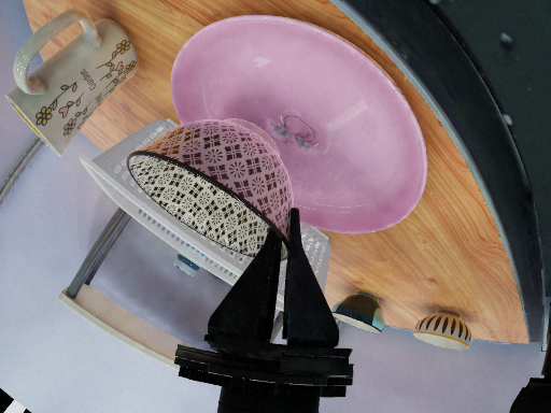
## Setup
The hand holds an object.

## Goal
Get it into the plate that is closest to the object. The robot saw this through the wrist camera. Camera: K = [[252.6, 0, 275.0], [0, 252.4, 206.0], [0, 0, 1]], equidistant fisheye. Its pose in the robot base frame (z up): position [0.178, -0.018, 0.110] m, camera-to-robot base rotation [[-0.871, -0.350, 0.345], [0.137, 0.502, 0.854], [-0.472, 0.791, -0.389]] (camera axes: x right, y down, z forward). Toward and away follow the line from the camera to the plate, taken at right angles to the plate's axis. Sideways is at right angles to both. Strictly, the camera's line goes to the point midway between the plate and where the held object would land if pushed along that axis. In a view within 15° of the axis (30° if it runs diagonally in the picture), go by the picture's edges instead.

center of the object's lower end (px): [247, 144]
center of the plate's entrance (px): [279, 155]
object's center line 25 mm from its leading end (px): [230, 171]
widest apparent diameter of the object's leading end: 71 px
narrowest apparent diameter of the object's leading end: 39 px
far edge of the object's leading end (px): [239, 159]
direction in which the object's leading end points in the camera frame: [0.41, -0.82, 0.40]
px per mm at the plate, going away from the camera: 0.8
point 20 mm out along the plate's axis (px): [265, 176]
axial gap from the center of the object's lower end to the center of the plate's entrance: 3.8 mm
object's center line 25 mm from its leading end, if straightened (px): [228, 170]
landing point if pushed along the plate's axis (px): [250, 141]
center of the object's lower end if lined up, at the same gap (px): [277, 159]
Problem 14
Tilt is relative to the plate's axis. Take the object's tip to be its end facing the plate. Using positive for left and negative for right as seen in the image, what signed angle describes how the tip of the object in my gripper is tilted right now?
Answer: 4°
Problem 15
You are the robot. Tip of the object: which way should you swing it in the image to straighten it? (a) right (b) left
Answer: a
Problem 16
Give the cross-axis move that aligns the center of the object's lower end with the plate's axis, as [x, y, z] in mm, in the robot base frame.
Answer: [-23.6, 6.0, 0.0]
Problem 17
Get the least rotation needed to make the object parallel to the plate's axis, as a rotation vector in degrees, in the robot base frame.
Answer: [1, 4, 0]
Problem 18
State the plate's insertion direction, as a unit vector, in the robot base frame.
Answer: [0.00, 0.00, -1.00]
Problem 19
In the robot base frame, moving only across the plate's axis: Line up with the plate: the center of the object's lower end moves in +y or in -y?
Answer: +y
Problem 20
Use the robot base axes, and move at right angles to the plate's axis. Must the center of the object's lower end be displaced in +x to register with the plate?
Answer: no
